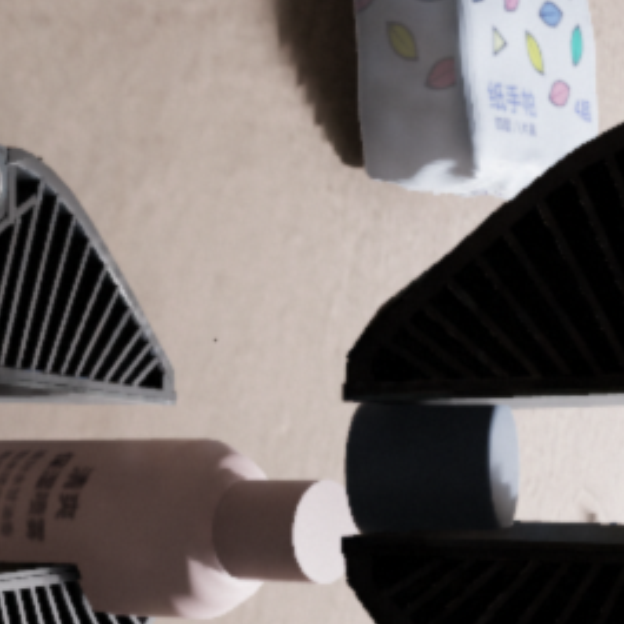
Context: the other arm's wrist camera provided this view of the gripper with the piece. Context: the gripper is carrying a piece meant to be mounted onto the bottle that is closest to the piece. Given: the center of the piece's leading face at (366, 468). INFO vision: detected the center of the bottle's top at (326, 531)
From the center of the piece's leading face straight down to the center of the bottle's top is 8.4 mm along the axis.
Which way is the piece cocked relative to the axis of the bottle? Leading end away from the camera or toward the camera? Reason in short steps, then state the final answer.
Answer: Leading end at (366, 468)
10 mm back along its center line: (458, 467)
If it were straight, that would be at (446, 468)
The difference has a component of 15.9 px away from the camera
At about 5.32 px/mm, that's 15.9 / 5.32 = 3.0 mm
Its tail end leans asin(3.0 / 10) = 17° that way, so its leading end points toward the camera
=> Toward
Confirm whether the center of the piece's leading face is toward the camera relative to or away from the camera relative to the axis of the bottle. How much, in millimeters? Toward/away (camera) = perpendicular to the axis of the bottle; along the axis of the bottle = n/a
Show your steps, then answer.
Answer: Leading end at (366, 468), bottle at (326, 531)
Gap along the axis ≈ 8.4 mm
Pushed straight on, it lands at (301, 468)
Its miss has a component of 26.3 px toward the camera
Scale that way ≈ 5.82 px/mm
Offset = 26.3 / 5.82 = 4.5 mm
=> Toward, 4.5 mm
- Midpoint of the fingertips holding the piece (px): (422, 467)
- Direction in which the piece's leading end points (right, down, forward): [-0.99, 0.01, 0.13]
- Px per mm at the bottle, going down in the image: 9.1
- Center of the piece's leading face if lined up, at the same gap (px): (390, 533)
